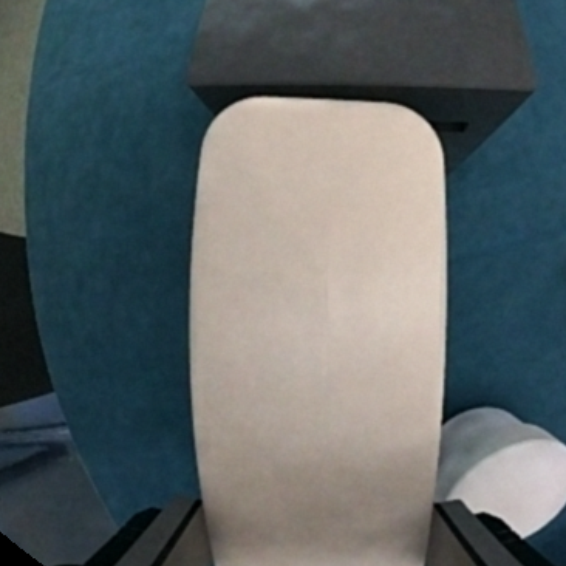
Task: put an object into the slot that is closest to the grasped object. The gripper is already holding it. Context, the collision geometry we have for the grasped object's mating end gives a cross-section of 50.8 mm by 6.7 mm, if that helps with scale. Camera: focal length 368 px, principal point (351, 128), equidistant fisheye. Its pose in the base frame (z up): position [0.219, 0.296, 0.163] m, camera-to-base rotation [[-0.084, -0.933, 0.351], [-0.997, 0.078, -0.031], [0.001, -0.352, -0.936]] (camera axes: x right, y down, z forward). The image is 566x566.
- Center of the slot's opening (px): (374, 125)
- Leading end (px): (325, 102)
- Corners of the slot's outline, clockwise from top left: (274, 118), (471, 121), (463, 132), (280, 129)
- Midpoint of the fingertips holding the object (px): (318, 547)
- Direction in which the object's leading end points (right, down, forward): [0.02, -0.95, 0.32]
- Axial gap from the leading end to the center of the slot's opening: 2.6 mm
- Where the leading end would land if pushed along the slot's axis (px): (325, 91)
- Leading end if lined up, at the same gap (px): (374, 134)
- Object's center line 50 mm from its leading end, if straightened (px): (318, 345)

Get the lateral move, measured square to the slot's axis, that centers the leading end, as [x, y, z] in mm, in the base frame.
[-1.1, -11.8, -20.6]

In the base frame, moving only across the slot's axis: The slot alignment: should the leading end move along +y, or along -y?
-y

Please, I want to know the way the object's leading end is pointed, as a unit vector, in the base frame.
[0.99, -0.10, 0.03]

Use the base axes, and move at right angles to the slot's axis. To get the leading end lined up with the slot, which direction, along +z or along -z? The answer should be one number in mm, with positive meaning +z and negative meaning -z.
-20.6

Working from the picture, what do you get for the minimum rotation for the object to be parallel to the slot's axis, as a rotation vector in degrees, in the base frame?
[0, 2, 0]

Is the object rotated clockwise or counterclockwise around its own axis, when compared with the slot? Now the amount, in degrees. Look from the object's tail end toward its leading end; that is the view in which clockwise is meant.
Clockwise, 5°

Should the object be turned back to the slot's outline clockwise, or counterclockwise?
counterclockwise

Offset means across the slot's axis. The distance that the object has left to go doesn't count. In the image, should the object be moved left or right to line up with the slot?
Right

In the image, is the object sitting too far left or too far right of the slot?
Left

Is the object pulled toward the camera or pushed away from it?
pulled

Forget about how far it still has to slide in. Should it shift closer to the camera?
No

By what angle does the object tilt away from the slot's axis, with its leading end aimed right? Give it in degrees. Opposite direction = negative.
0

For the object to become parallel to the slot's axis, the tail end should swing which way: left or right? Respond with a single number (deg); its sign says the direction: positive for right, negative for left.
0

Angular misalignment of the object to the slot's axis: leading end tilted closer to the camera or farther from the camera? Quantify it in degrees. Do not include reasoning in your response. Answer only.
Closer, 2°
